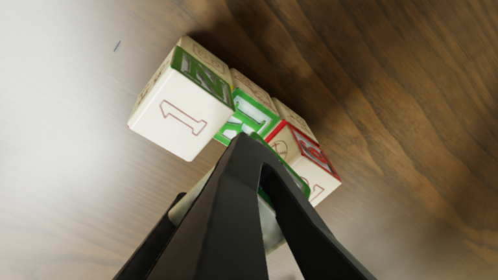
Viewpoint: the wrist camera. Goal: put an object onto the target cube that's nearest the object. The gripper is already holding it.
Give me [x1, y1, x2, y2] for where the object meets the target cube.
[130, 40, 370, 280]
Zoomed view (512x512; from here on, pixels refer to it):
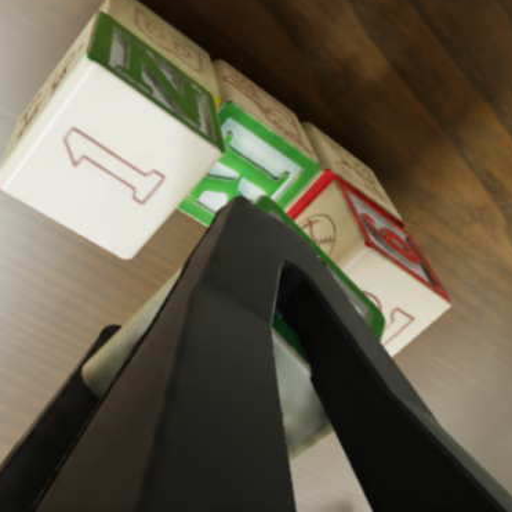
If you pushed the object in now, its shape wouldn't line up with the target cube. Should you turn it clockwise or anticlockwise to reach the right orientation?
Turn it anticlockwise.
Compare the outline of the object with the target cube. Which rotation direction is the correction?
Counterclockwise
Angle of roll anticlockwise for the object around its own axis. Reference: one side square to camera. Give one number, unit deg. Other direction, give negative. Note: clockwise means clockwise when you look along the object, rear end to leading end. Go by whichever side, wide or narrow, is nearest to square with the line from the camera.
-12
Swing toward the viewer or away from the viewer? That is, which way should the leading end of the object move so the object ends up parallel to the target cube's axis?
toward
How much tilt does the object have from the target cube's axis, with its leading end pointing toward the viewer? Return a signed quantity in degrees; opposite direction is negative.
-20
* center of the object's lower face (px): (269, 304)
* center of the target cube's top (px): (238, 180)
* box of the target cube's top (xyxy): [149, 97, 325, 252]
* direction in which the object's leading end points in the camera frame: [0.31, -0.29, 0.90]
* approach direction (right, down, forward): [-0.14, -0.52, 0.84]
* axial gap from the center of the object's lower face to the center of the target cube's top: 46.7 mm
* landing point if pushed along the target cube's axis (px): (238, 179)
